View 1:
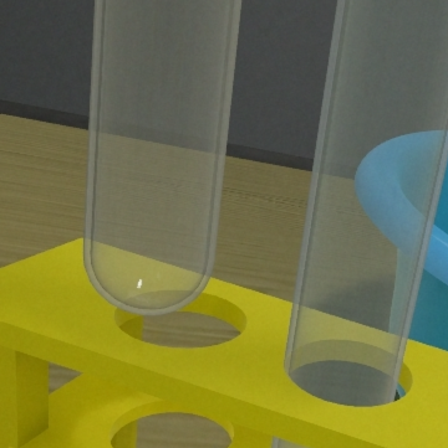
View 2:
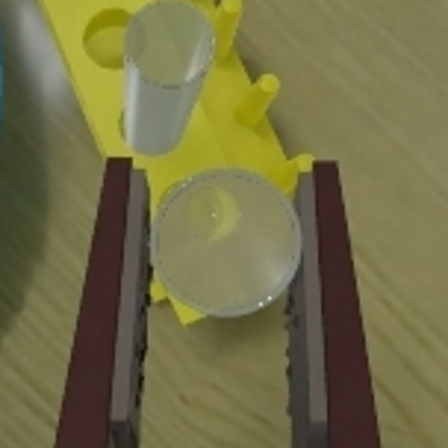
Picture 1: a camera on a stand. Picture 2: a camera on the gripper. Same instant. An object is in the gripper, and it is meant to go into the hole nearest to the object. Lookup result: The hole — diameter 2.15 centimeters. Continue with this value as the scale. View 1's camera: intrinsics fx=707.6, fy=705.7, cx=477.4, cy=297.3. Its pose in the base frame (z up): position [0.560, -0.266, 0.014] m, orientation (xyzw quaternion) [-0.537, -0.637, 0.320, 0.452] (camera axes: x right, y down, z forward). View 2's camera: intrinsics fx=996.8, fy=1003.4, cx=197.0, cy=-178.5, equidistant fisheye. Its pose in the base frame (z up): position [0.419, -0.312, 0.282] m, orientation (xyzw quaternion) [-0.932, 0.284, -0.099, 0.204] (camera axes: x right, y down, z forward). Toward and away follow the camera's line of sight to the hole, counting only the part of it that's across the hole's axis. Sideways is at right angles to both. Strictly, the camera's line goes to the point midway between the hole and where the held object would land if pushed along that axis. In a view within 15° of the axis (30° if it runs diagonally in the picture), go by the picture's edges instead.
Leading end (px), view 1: (146, 311)
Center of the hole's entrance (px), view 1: (182, 317)
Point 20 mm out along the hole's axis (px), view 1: (191, 211)
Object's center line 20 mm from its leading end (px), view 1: (155, 195)
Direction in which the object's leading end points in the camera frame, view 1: [-0.21, 0.93, 0.29]
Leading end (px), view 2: (210, 212)
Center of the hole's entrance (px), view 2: (190, 211)
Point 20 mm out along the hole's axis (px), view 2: (194, 207)
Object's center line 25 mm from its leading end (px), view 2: (211, 214)
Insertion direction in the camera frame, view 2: [-0.07, 0.44, 0.90]
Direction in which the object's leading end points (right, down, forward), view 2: [0.00, 0.36, 0.93]
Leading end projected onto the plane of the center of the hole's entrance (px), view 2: (210, 213)
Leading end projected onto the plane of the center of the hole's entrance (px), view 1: (146, 324)
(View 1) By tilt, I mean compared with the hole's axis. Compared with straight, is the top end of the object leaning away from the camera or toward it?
Away
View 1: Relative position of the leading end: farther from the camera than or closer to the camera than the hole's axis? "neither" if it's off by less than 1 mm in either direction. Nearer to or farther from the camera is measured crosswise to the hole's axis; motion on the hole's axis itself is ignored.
Closer
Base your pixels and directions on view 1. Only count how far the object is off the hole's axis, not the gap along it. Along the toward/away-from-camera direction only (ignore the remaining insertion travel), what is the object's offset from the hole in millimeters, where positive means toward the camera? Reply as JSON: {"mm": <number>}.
{"mm": 3.2}
